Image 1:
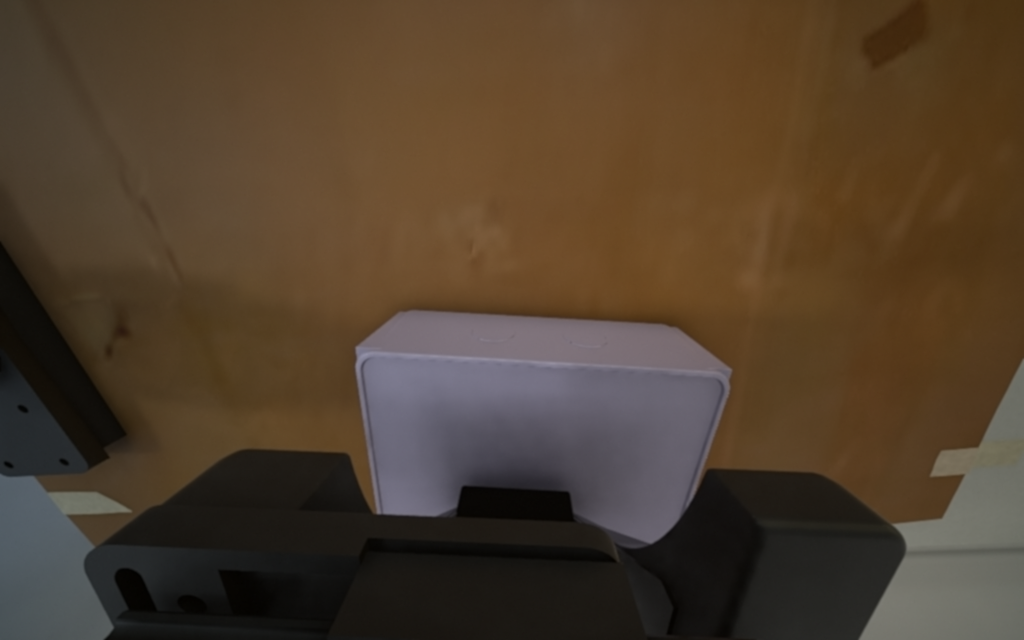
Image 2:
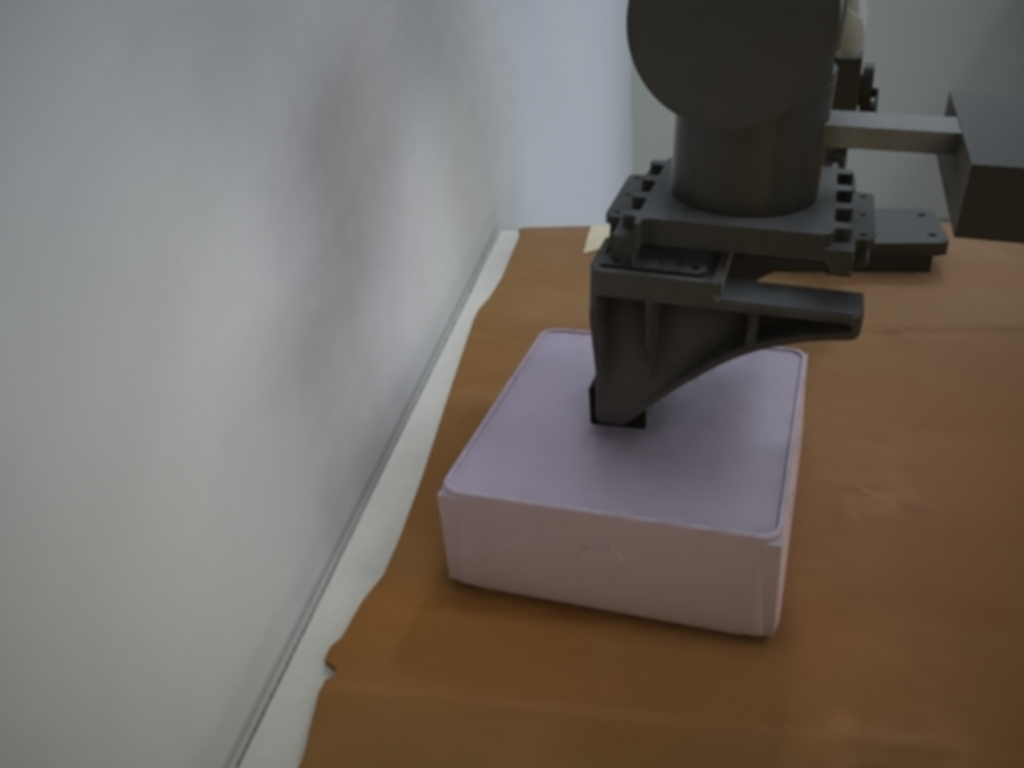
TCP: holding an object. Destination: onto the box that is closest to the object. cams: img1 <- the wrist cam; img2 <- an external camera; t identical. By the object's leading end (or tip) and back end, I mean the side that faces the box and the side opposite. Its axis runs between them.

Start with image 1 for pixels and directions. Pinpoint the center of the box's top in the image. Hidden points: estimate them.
(529,490)
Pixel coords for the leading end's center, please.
(514,506)
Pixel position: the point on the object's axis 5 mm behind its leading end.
(514,516)
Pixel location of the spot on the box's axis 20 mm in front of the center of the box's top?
(530,533)
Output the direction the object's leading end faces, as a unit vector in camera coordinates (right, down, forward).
[0.04, -0.35, 0.94]
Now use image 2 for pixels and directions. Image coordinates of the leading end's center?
(628,399)
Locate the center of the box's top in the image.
(639,414)
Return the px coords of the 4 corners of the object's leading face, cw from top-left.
(613,371), (665,375), (646,431), (589,425)
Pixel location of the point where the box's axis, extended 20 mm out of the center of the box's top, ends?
(638,377)
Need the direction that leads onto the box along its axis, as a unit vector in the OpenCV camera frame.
[0.08, 0.86, 0.50]
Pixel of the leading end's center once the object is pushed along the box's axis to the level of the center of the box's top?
(629,405)
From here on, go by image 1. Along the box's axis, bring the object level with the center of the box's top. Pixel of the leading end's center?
(514,499)
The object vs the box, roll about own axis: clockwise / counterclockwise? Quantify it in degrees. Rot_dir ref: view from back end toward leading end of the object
Counterclockwise, 1°
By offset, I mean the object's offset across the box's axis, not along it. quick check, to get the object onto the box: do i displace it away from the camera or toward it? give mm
toward the camera, 6.0 mm
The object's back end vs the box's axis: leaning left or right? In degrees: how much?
0°
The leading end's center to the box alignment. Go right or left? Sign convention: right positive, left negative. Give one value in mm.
7.2
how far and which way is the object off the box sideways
7.2 mm left
